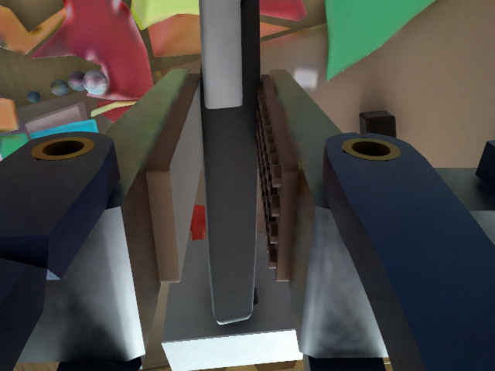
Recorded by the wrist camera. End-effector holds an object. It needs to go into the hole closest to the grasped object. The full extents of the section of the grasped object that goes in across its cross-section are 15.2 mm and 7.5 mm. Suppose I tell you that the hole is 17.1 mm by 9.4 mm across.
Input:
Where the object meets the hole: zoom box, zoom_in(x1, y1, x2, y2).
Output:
zoom_in(150, 171, 350, 371)
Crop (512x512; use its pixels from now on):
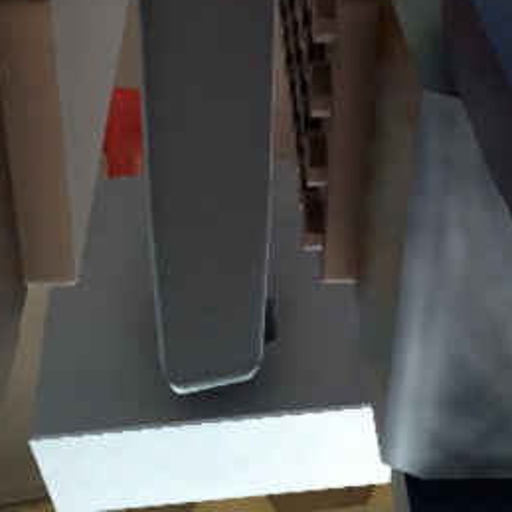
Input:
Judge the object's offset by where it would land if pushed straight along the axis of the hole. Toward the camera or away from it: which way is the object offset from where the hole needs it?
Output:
Toward
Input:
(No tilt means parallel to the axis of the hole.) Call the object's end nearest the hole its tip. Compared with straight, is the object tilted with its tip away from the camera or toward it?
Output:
It's tilted with its tip away from the camera.
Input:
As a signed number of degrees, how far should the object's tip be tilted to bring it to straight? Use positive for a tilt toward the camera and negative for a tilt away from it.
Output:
+1.6°
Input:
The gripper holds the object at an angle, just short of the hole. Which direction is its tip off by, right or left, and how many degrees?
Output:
Left, 5.4 degrees
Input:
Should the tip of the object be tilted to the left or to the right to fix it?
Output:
The tip should be tilted to the right.
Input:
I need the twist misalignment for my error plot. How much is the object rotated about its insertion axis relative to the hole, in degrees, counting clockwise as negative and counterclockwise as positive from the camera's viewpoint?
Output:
10.5°
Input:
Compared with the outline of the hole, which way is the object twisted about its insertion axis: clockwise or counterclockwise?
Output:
It's twisted counterclockwise.
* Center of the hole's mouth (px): [224, 323]
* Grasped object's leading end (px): [211, 369]
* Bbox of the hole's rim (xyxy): [172, 294, 279, 353]
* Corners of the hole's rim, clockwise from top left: [172, 304], [274, 294], [279, 342], [172, 353]
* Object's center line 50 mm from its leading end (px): [207, 131]
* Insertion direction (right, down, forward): [0.08, 0.79, 0.61]
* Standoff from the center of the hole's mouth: 2.7 mm
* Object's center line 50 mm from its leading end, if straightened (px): [168, 129]
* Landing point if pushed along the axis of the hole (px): [212, 379]
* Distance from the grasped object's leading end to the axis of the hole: 10.5 mm
